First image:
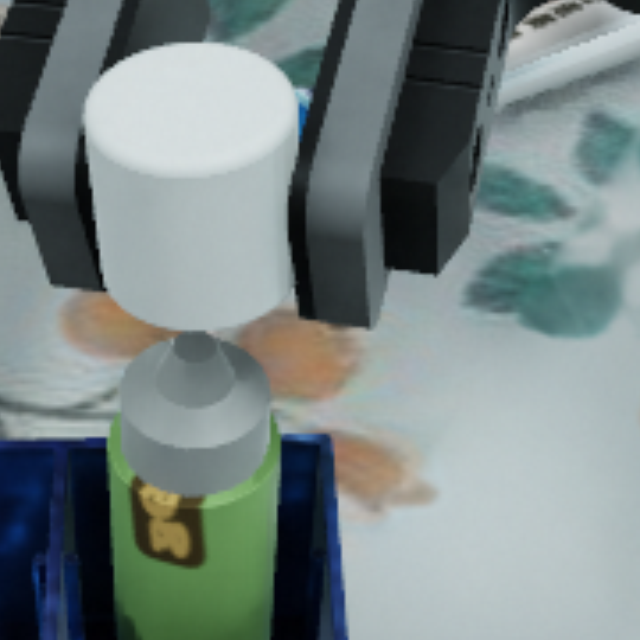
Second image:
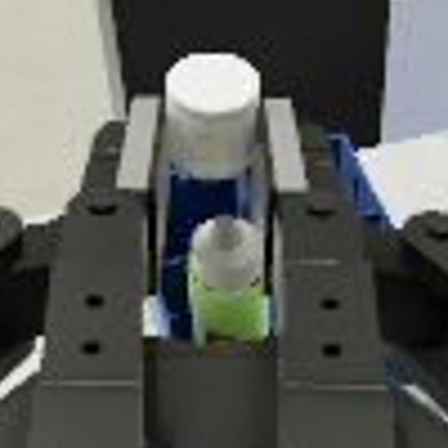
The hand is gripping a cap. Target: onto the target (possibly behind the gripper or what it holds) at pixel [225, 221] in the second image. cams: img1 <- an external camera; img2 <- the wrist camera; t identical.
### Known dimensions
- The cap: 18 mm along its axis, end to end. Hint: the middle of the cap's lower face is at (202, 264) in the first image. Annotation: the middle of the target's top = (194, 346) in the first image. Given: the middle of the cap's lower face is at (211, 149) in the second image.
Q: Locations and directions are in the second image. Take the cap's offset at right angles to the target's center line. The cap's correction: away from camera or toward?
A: Toward the camera.
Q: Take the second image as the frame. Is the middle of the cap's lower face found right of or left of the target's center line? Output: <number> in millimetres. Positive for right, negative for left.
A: -1.6
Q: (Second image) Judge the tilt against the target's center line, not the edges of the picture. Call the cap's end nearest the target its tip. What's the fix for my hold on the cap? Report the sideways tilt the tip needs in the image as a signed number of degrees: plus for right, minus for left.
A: 4.0°
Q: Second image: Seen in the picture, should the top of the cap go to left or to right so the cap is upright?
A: left
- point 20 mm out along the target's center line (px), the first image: (195, 192)
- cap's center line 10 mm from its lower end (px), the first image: (195, 177)
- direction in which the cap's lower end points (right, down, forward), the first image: [0.03, 0.74, 0.67]
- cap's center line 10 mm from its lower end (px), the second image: (212, 112)
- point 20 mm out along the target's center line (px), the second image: (220, 151)
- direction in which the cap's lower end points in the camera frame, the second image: [-0.01, 0.73, 0.69]
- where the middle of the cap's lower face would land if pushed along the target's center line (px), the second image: (216, 205)
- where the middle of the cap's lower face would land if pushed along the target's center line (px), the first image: (200, 386)
